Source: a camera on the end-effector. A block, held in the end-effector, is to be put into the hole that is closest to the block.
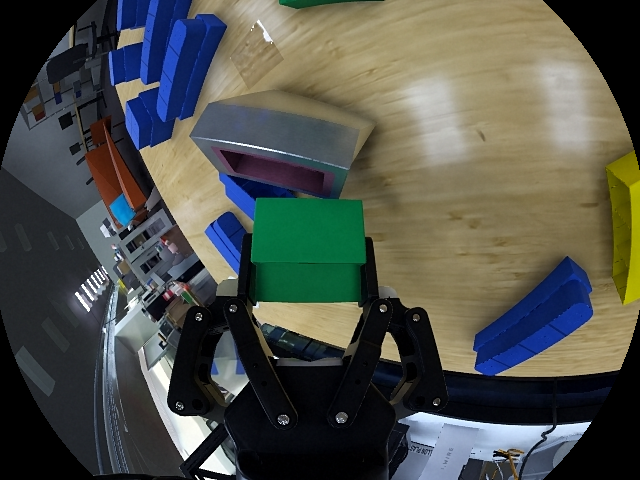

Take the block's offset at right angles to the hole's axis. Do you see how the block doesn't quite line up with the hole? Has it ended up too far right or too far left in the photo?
It's ended up too far right.

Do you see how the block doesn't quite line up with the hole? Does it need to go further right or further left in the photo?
It needs to go further left.

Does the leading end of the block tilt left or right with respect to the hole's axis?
left

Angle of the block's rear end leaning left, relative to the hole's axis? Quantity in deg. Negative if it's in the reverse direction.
-14

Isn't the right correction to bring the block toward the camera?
Yes

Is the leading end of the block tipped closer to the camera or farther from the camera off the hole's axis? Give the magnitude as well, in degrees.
10° farther

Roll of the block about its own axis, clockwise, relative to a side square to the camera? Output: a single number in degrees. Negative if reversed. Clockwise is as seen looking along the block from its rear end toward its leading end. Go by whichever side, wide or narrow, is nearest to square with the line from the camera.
2

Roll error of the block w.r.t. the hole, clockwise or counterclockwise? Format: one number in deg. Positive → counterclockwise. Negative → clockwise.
-1

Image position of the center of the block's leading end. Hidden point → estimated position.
[308, 208]

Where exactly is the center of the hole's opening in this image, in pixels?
[272, 171]

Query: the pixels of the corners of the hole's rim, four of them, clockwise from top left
[219, 149], [324, 172], [321, 193], [234, 172]

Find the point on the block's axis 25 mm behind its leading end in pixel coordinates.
[308, 246]

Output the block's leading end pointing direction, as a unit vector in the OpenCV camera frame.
[-0.01, -0.96, 0.27]

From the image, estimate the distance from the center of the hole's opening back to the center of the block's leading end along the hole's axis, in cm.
1.3

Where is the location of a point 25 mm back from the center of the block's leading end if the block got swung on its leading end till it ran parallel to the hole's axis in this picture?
[297, 246]

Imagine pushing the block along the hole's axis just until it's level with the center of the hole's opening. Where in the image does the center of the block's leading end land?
[314, 191]

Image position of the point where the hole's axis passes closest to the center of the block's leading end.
[265, 190]
